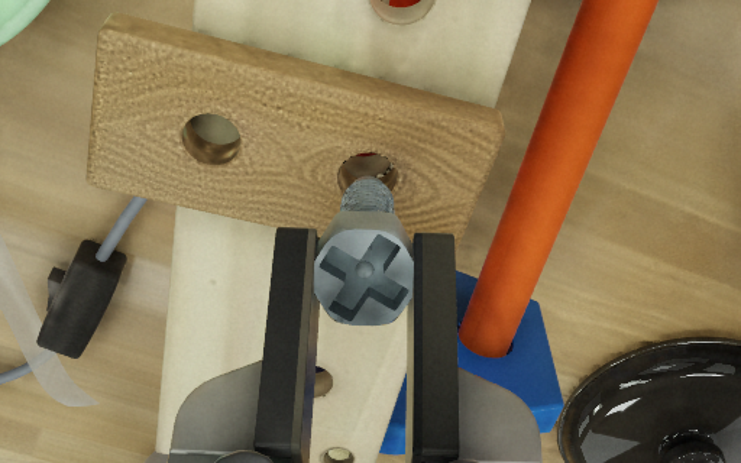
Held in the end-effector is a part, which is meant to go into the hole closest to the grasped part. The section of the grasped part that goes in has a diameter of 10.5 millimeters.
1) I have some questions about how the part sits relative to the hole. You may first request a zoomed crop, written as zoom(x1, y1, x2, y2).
zoom(230, 90, 490, 350)
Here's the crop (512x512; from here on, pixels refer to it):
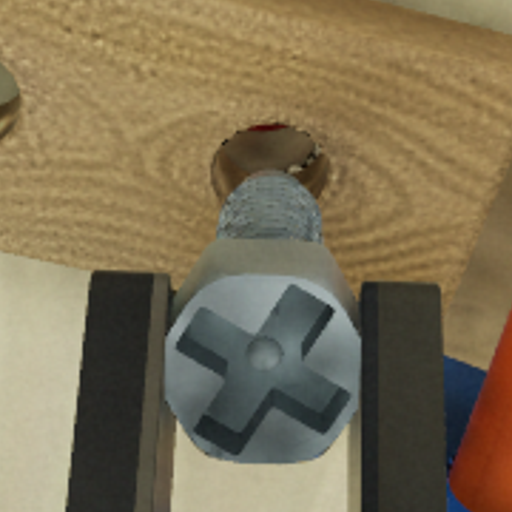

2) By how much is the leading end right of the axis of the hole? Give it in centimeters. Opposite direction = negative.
+0.01

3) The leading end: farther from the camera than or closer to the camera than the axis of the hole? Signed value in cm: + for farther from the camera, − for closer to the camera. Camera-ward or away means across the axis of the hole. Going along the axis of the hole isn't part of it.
-0.04

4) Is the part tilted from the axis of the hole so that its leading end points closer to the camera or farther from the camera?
Farther

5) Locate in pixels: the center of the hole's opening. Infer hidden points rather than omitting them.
(270, 174)

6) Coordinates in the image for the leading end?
(271, 203)

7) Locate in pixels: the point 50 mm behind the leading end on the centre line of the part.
(264, 362)

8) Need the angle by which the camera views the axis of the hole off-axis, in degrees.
32.7 degrees

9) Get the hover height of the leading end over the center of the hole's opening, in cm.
0.67 cm

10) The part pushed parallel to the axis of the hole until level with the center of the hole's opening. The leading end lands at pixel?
(271, 172)

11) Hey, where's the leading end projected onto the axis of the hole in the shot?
(270, 206)
